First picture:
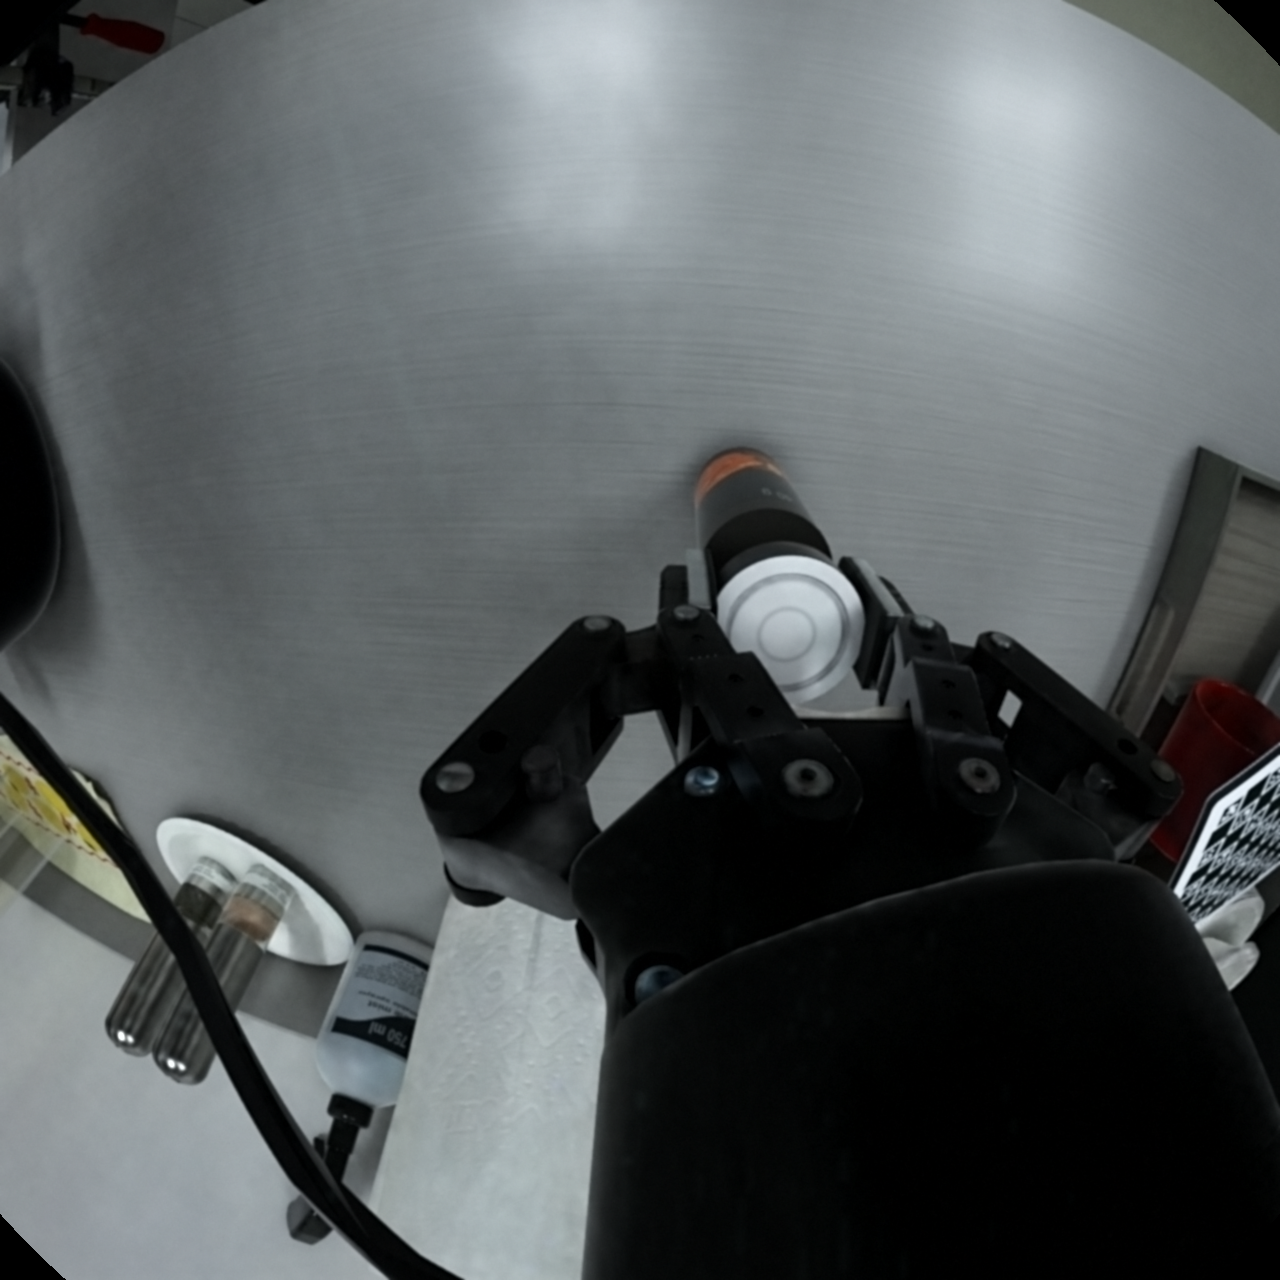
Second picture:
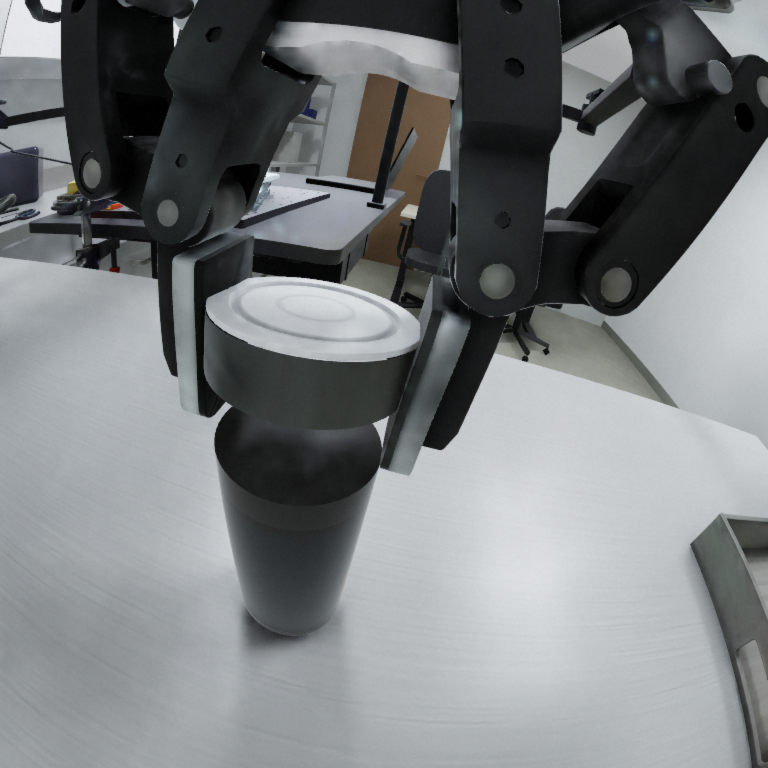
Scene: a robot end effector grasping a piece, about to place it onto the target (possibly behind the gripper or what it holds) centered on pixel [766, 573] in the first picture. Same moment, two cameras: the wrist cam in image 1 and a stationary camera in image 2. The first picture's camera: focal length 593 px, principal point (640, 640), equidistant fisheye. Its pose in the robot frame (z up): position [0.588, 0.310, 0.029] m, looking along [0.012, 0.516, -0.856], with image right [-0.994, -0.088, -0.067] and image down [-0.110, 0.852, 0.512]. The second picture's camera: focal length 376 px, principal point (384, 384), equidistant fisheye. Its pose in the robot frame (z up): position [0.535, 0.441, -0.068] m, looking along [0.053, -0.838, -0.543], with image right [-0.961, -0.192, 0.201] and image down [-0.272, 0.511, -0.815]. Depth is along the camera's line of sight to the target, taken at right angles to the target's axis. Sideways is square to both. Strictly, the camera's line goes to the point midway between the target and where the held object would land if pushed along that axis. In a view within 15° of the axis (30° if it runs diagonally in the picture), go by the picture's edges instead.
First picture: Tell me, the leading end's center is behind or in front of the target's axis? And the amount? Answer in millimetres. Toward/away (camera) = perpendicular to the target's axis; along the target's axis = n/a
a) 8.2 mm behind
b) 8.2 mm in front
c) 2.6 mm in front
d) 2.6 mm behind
d
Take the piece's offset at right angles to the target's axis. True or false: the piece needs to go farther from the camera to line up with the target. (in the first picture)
False
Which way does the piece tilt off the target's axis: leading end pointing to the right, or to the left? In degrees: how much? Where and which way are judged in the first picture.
3° left
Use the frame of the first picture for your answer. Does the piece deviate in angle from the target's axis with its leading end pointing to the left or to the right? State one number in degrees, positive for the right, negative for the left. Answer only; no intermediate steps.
-3
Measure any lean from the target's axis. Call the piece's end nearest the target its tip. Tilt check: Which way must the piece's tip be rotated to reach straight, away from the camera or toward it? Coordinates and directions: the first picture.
The tip must be rotated 5° toward the camera.
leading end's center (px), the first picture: (778, 615)
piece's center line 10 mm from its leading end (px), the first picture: (785, 630)
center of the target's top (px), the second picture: (298, 437)
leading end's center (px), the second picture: (306, 367)
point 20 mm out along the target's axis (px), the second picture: (305, 366)
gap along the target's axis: 21.3 mm
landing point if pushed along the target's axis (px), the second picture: (299, 445)
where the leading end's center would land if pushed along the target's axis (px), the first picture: (769, 581)
